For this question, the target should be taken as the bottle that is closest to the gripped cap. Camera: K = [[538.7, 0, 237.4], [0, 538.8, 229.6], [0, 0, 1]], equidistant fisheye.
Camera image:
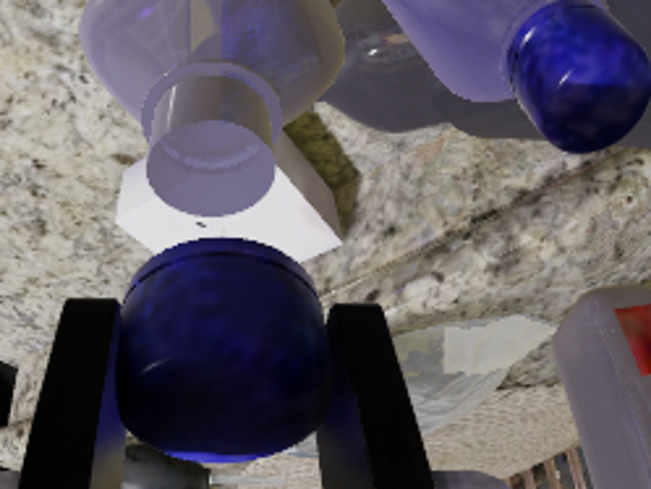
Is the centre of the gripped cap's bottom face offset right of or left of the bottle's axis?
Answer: right
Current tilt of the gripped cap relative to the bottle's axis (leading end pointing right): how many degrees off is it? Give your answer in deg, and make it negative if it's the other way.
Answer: 1
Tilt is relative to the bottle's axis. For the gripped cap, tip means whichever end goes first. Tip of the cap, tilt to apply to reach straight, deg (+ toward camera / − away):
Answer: 12°
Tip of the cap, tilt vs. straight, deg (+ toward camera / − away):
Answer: -12°
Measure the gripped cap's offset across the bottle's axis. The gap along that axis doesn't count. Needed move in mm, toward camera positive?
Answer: -1.9 mm
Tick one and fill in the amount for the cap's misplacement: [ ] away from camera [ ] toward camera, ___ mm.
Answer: Toward camera, 1.9 mm
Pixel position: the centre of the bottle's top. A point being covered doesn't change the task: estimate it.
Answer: [210, 173]
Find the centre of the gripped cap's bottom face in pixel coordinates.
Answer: [221, 315]
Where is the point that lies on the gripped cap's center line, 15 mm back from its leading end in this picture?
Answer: [222, 393]
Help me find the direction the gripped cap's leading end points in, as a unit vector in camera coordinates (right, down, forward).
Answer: [-0.03, -0.59, 0.81]
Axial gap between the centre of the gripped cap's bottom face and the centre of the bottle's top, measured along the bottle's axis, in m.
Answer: 0.0345 m
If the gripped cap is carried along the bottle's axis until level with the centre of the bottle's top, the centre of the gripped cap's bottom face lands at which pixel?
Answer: [219, 166]
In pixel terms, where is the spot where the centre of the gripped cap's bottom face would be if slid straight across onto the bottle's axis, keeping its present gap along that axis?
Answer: [211, 322]
